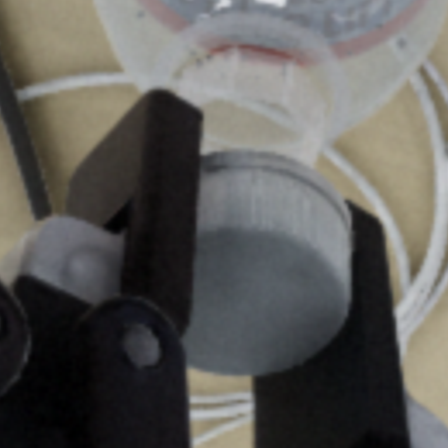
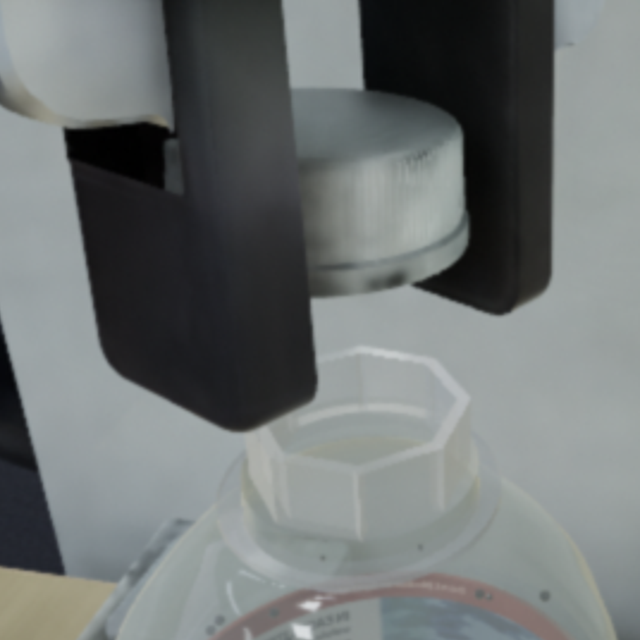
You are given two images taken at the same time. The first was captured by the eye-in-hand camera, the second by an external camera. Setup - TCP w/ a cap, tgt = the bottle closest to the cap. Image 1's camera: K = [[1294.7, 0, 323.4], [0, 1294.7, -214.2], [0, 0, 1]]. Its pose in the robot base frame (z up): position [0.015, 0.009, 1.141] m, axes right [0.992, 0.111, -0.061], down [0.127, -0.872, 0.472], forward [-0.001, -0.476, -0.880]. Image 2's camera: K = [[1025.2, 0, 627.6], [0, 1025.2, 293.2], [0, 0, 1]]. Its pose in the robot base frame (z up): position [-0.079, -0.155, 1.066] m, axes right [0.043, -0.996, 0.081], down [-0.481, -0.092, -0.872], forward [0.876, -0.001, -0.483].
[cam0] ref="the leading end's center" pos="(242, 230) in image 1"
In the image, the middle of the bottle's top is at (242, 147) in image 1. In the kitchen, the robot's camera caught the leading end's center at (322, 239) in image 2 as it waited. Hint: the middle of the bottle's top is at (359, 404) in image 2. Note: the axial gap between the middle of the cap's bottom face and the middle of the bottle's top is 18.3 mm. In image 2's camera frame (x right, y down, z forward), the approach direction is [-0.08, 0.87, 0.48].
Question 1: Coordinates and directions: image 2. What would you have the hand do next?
Tilt the cap's back end 4.9° to the near side, pivoting on its leading end. Move the cap 2.6 mm right and 2.9 mm to the near side. Then push it straight on.
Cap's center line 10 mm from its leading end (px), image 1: (239, 292)
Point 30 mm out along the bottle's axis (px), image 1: (214, 320)
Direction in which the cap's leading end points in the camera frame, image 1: [-0.03, -0.47, 0.88]
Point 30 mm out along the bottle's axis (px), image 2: (344, 137)
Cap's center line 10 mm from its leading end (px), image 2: (316, 141)
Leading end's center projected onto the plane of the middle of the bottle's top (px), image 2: (332, 391)
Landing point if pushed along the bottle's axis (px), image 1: (257, 131)
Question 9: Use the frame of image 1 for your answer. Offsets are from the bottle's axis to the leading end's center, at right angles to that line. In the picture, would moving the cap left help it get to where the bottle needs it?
Yes
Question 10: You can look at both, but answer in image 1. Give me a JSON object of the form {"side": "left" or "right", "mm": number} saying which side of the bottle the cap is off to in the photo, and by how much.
{"side": "right", "mm": 1.8}
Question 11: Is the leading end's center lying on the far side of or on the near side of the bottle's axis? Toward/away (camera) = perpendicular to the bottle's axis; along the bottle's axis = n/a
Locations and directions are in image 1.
Near side
